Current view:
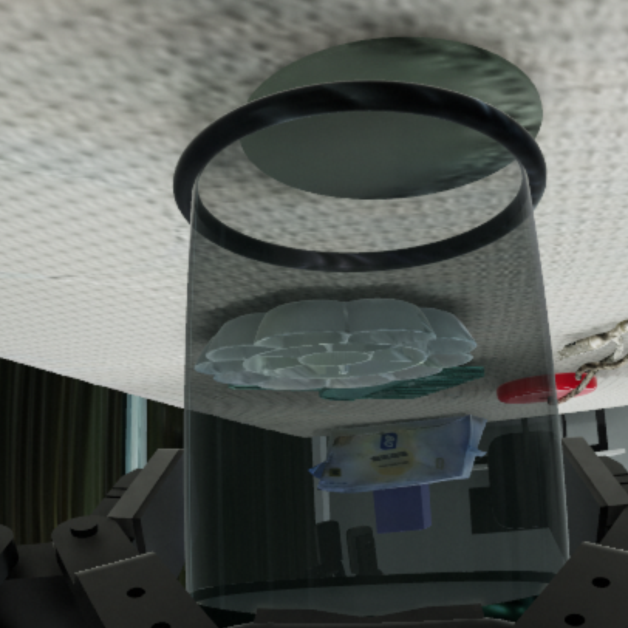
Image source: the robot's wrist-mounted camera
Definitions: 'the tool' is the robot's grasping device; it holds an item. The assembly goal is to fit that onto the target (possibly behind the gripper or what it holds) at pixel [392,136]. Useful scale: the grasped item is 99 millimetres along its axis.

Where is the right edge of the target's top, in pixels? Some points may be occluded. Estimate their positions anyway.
(541, 129)
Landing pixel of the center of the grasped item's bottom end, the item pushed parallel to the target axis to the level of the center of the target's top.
(355, 138)
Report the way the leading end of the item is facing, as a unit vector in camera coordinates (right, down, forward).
[-0.04, -0.94, 0.34]
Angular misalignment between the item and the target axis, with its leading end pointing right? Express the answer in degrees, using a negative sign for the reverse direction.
1
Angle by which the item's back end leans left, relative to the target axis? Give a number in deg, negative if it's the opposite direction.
1
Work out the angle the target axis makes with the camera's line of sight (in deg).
60
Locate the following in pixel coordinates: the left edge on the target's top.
(241, 149)
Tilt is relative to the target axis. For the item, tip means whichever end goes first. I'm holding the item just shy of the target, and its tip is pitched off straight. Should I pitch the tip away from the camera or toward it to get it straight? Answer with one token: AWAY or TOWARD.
TOWARD
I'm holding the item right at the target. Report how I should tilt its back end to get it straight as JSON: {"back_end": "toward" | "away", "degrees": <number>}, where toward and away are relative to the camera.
{"back_end": "away", "degrees": 3}
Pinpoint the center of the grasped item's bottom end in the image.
(358, 185)
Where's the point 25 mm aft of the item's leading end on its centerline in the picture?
(363, 280)
